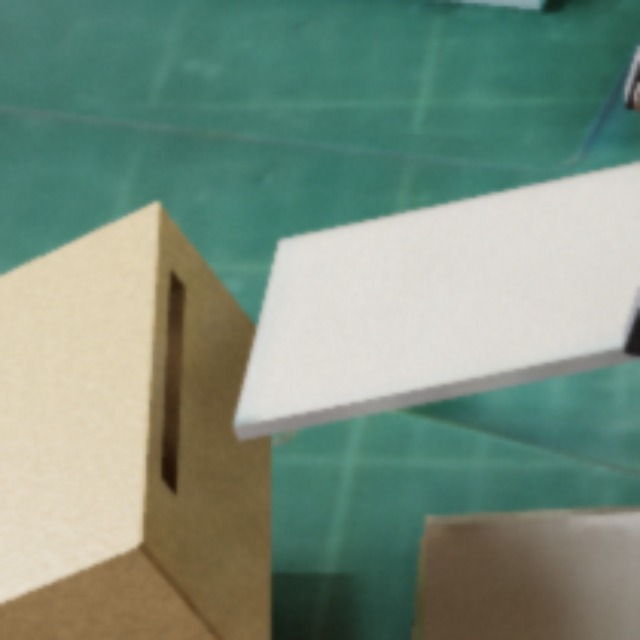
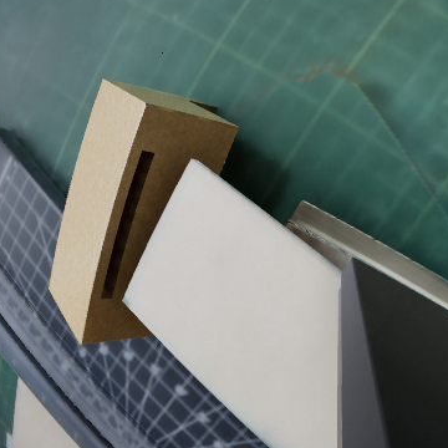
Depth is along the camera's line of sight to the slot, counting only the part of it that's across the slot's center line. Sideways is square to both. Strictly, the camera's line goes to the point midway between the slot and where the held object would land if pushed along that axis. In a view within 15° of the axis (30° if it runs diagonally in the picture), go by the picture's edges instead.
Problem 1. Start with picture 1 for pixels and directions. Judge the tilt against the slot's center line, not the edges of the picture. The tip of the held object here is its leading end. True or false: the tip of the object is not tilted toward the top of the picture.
False

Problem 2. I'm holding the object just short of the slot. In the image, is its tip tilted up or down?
Up

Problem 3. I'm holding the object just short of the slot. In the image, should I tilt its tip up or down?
Down

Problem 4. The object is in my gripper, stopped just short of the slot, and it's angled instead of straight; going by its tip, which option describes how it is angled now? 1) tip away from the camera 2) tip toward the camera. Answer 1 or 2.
2

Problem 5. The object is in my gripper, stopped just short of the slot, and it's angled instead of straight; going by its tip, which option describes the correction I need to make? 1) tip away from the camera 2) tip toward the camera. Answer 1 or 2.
1

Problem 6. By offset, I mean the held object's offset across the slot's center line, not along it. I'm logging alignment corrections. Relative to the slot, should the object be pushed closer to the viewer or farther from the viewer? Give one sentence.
It should be pushed closer to the viewer.
